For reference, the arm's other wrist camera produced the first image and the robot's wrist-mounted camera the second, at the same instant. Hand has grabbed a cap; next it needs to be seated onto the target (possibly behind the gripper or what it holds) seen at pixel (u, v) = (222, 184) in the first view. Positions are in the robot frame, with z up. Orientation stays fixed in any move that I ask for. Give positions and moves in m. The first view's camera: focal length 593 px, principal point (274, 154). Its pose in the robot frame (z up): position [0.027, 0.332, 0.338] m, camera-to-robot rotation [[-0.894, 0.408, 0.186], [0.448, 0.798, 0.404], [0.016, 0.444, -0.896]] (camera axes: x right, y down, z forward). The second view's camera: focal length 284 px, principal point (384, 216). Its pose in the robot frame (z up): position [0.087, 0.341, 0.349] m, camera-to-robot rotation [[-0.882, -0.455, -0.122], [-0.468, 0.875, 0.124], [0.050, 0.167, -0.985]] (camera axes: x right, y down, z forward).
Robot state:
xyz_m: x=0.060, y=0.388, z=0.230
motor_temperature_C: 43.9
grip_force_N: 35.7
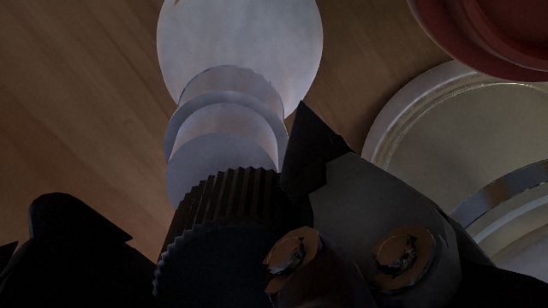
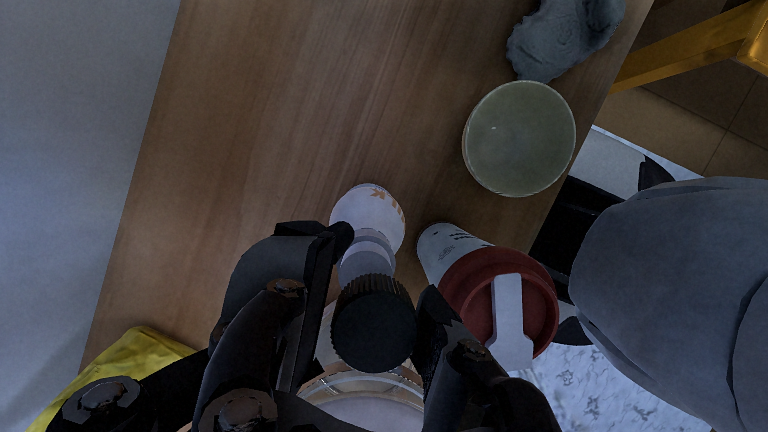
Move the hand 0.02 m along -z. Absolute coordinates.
x=0.060, y=0.388, z=0.210
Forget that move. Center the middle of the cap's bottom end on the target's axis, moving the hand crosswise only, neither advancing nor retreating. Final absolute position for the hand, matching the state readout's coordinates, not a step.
x=0.066, y=0.384, z=0.230
